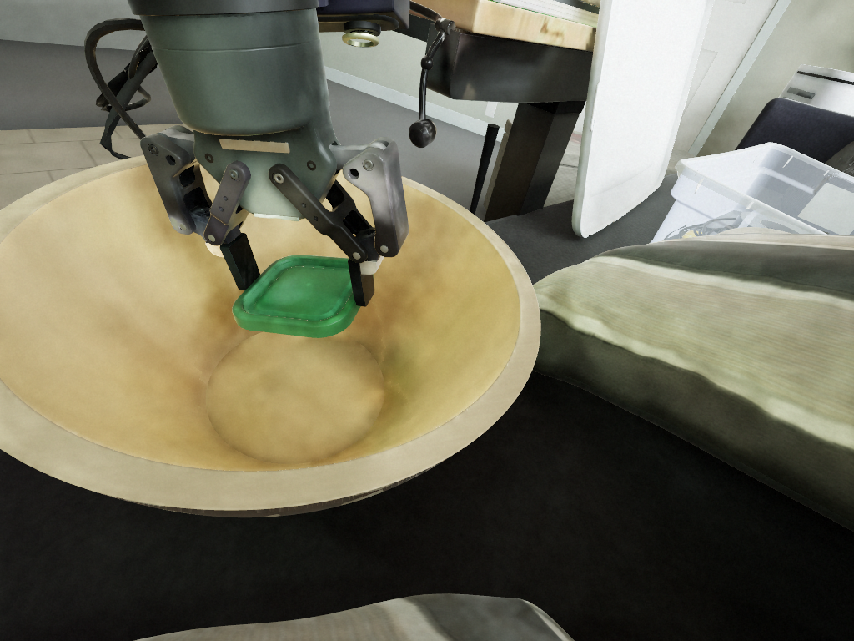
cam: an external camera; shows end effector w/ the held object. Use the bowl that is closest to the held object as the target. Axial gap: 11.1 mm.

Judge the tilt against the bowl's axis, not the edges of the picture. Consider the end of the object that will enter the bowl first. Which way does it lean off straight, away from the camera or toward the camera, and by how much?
Toward the camera, 3.5°
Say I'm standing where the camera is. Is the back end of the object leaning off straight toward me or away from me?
Away
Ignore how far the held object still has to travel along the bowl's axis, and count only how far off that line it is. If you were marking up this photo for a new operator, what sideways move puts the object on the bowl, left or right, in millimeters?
Left, 3.9 mm
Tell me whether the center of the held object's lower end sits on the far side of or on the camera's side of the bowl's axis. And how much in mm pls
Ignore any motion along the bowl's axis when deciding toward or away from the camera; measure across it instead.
13.3 mm to the far side
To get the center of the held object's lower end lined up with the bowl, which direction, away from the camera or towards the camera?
towards
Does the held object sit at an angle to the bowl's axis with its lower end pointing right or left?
right
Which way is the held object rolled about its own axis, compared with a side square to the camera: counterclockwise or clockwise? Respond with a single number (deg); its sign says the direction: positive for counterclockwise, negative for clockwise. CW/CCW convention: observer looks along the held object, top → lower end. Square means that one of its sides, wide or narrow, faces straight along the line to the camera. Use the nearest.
-34.9
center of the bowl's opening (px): [303, 320]
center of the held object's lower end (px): [308, 296]
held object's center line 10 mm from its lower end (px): [305, 285]
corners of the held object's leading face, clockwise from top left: [283, 262], [381, 270], [341, 341], [223, 327]
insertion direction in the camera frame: [-0.18, 0.75, 0.64]
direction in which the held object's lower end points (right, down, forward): [0.05, 0.76, 0.64]
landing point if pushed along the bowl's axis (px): [309, 308]
